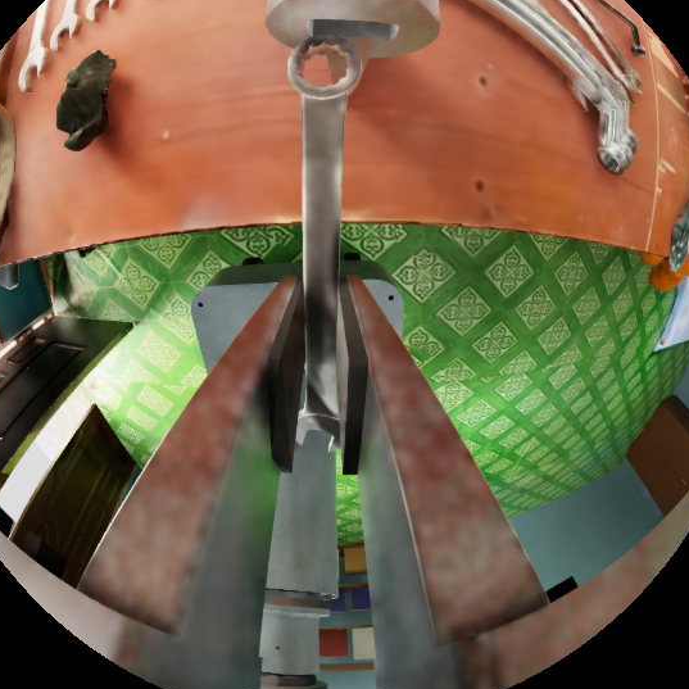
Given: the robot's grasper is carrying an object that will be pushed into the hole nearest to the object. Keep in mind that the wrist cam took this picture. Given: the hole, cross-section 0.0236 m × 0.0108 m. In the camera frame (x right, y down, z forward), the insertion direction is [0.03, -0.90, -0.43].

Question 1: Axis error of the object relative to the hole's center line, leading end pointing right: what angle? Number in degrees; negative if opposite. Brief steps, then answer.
Leading end at [325, 38]
50 mm back along its center line: [321, 208]
If it were straight, that would be at [319, 209]
The difference has a component of 1.5 px right
At about 3.67 px/mm, that's 1.5 / 3.67 = 0.4 mm
Its tail end leans asin(0.4 / 50) = 0° that way
Answer: 0
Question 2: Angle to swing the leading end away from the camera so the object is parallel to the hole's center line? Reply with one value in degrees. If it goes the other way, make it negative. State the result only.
1
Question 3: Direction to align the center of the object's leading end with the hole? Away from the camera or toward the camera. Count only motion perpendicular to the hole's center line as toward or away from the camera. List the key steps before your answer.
Leading end at [325, 38], hole at [352, 29]
Gap along the axis ≈ 2.1 mm
Pushed straight in, it lands at [325, 32]
Its miss has a component of 3.7 px away from the camera
Scale that way ≈ 1.56 px/mm
Offset = 3.7 / 1.56 = 2.4 mm
Answer: Toward
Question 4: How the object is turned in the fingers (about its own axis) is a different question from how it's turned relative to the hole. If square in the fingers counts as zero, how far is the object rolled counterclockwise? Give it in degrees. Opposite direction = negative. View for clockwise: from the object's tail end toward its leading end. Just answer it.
7
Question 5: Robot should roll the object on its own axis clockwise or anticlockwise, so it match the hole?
clockwise
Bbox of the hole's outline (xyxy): [305, 19, 401, 41]
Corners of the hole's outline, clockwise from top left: [305, 19], [401, 25], [393, 41], [308, 36]
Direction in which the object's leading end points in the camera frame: [0.02, -0.90, -0.44]
